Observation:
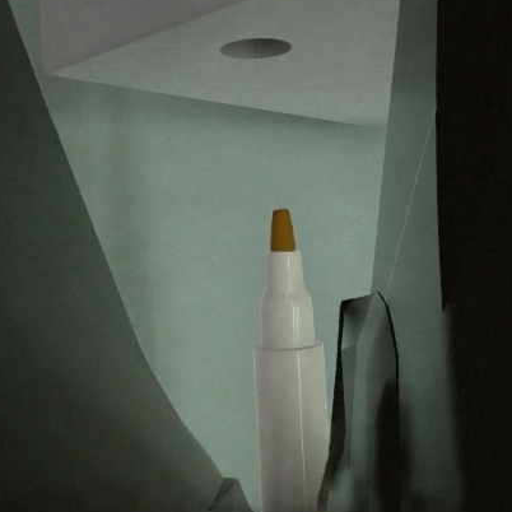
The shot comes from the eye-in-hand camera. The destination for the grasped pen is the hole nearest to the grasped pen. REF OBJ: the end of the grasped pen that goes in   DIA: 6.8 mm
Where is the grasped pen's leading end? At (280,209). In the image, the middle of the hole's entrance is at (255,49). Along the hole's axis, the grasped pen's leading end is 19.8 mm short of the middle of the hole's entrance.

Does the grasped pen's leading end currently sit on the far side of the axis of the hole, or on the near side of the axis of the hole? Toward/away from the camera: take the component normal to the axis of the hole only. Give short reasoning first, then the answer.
Leading end at (280,209), hole at (255,49)
Gap along the axis ≈ 19.8 mm
Pushed straight in, it lands at (272,54)
Its miss has a component of 5.8 px to the far side
Scale that way ≈ 2.2 px/mm
Offset = 5.8 / 2.2 = 2.6 mm
Final answer: far side
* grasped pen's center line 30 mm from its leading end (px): (293,443)
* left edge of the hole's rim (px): (219,51)
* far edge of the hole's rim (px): (256,58)
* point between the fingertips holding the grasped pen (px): (297,510)
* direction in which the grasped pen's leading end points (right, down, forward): [-0.05, -1.00, -0.01]
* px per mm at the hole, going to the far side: 2.3
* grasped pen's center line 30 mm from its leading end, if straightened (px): (293,445)
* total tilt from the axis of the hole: 1°
